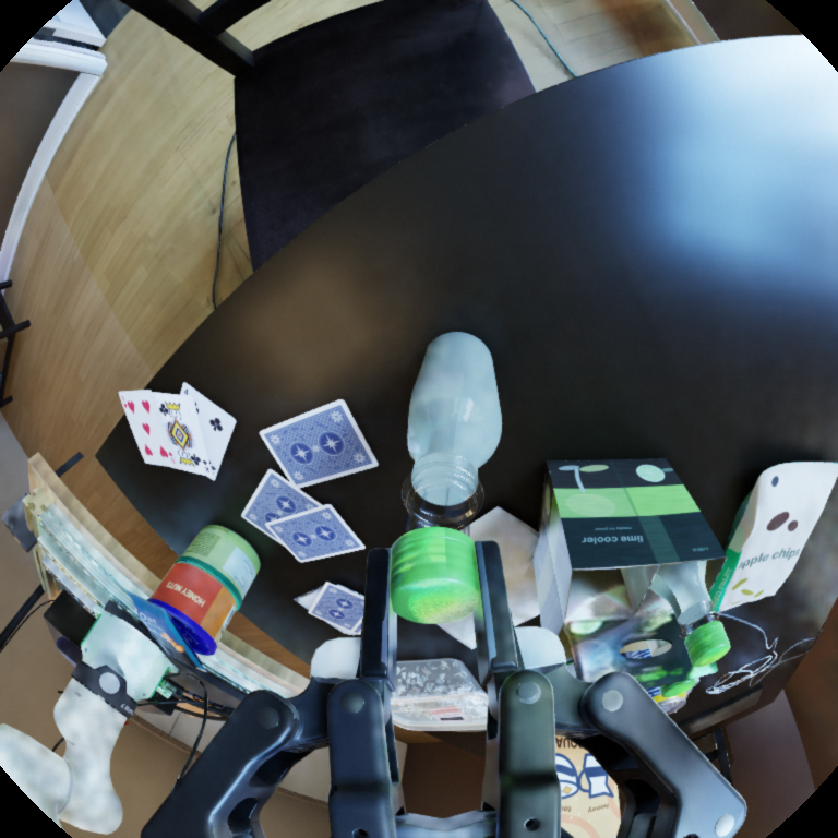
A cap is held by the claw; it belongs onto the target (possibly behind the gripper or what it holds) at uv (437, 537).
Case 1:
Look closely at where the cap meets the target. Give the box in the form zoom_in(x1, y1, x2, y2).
zoom_in(330, 510, 470, 650)
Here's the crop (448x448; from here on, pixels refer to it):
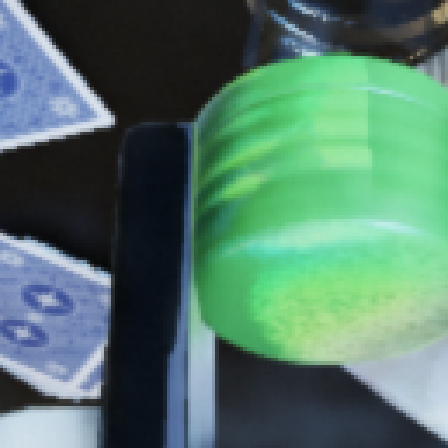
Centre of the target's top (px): (344, 87)
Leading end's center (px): (332, 142)
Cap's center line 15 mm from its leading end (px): (335, 278)
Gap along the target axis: 8.3 mm
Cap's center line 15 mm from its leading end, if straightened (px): (314, 270)
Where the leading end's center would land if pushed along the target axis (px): (340, 80)
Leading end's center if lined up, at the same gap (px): (335, 149)

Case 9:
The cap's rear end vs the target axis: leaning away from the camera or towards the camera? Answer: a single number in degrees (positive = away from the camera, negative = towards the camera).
4

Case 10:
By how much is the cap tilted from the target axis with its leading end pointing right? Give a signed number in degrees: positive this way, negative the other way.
-7

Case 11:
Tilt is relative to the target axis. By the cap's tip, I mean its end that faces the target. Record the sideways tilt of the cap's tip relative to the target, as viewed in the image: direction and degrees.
Left, 7°
